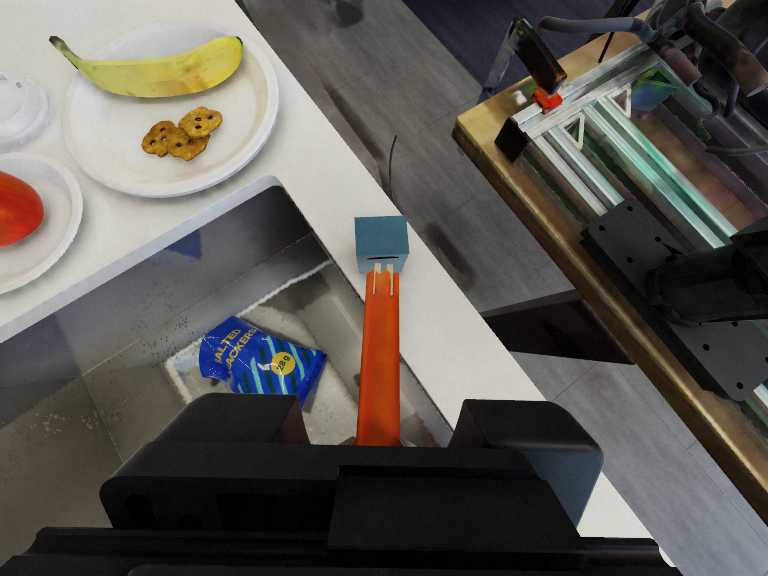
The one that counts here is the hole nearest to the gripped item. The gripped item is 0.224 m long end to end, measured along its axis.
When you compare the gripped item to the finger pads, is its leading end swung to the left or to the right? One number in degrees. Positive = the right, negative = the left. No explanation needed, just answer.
0

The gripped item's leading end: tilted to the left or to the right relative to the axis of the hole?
right

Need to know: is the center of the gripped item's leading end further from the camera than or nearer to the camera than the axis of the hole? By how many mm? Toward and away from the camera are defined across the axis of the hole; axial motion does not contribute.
Unclear from this view: probably between 12 mm nearer and 1 mm nearer. I'd look again from closer, or from another side.

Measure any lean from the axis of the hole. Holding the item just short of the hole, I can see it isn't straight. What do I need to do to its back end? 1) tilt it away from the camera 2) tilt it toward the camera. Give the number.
1

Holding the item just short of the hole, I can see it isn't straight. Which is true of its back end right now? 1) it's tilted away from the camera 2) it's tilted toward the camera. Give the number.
2

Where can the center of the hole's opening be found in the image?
x=383, y=257

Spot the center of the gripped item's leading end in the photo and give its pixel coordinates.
x=383, y=264

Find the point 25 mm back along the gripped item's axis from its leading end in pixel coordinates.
x=382, y=292

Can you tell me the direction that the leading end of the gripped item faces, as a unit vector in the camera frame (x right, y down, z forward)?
[0.03, -0.88, 0.47]

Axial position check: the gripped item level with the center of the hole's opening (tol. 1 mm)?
no

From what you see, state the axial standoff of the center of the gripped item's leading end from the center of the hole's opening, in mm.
7

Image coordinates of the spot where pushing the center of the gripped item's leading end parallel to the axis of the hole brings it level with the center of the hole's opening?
x=383, y=256

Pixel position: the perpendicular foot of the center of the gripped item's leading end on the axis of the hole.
x=383, y=266
